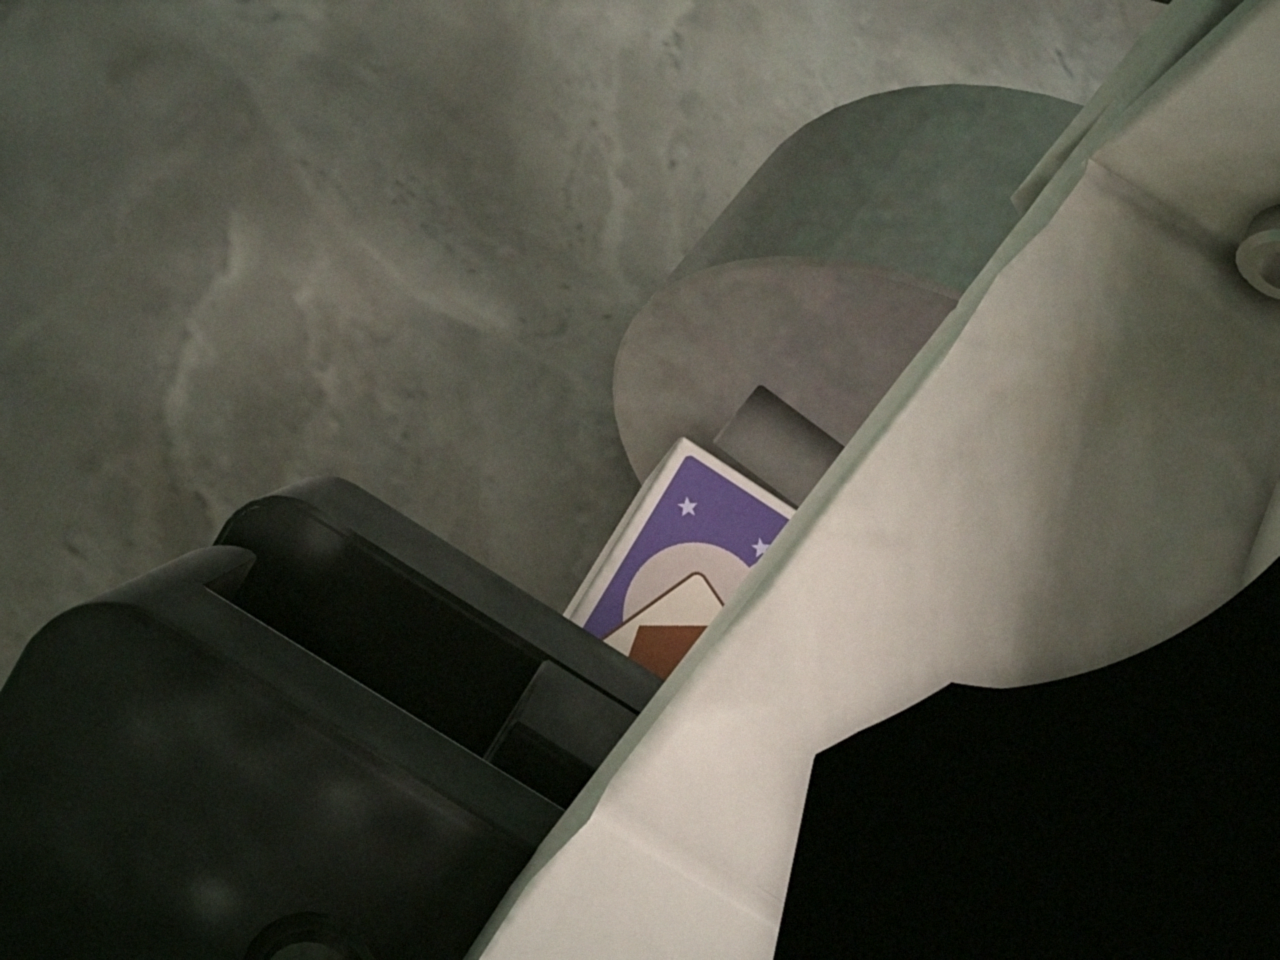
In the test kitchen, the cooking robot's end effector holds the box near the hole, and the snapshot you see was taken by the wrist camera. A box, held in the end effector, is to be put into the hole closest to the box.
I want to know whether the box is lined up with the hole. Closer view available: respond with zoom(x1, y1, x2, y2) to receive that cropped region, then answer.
zoom(350, 160, 1130, 940)
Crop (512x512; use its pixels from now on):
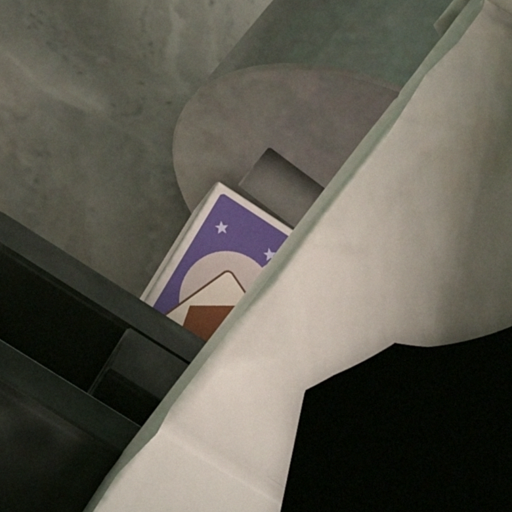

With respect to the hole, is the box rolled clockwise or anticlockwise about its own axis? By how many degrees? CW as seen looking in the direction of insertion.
0 deg

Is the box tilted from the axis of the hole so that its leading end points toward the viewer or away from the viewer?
Toward

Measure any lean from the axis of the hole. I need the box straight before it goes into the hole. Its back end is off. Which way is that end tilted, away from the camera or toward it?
Away from the camera.

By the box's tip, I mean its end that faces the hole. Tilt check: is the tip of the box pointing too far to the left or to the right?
left

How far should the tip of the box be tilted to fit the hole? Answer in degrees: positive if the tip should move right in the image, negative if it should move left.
+4°

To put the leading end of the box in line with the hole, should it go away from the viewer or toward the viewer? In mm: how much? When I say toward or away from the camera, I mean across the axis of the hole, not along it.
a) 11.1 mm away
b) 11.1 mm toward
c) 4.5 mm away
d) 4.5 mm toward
b

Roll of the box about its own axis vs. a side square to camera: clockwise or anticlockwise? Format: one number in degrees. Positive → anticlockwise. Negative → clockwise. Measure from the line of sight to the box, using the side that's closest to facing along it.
-13

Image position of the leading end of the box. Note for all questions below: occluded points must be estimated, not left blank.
x=304, y=258

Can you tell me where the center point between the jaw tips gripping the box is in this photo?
x=224, y=411

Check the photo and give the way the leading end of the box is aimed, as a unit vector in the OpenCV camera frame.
[0.47, -0.75, 0.46]

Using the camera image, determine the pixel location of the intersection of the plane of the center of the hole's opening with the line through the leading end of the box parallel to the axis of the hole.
x=310, y=248

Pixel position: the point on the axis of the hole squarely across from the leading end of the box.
x=348, y=253
